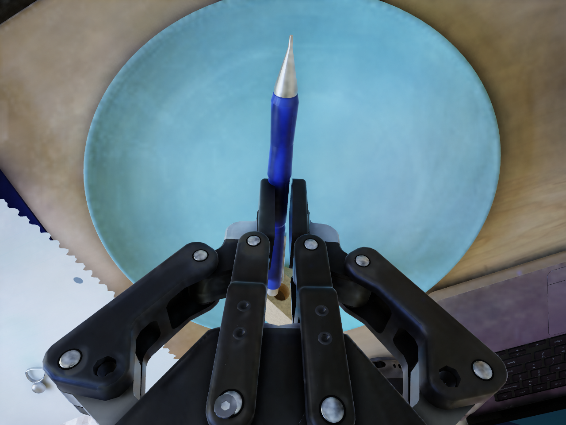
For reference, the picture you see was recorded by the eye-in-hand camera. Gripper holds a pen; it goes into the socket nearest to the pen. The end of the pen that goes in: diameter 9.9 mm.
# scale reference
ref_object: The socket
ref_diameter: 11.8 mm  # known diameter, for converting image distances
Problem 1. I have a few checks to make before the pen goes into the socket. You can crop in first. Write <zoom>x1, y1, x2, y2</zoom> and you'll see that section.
<zoom>200, 230, 300, 330</zoom>
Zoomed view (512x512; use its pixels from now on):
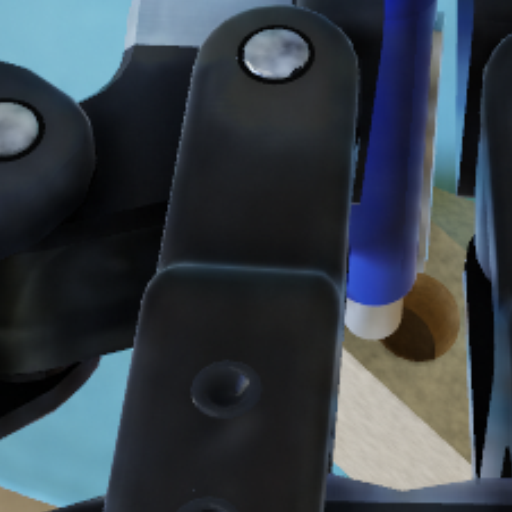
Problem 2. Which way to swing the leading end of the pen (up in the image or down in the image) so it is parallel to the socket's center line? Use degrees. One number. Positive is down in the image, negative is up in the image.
-15.7
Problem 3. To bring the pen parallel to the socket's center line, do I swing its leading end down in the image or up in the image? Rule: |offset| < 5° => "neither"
Up
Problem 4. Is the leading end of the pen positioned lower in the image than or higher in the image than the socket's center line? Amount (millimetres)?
5 mm lower
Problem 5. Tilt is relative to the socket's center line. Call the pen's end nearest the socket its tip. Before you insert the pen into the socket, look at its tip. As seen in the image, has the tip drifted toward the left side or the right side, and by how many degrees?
The right side, 11.9 degrees
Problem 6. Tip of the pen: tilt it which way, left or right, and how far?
11.9° to the left
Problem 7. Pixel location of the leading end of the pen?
(372, 319)
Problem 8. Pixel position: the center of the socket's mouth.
(415, 316)
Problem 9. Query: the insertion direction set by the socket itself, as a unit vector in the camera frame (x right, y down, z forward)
[-0.27, 0.52, 0.81]
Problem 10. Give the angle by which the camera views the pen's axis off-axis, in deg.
36.4
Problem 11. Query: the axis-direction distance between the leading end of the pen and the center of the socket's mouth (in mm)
11
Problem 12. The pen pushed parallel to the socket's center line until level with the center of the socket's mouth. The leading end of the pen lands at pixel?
(349, 351)
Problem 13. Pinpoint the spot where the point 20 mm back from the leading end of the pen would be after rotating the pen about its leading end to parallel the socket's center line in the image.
(417, 256)
